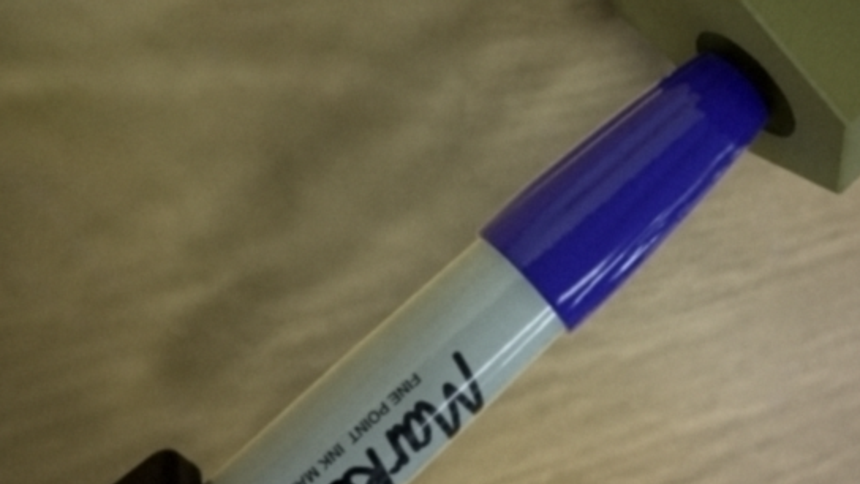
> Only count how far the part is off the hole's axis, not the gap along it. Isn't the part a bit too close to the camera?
No
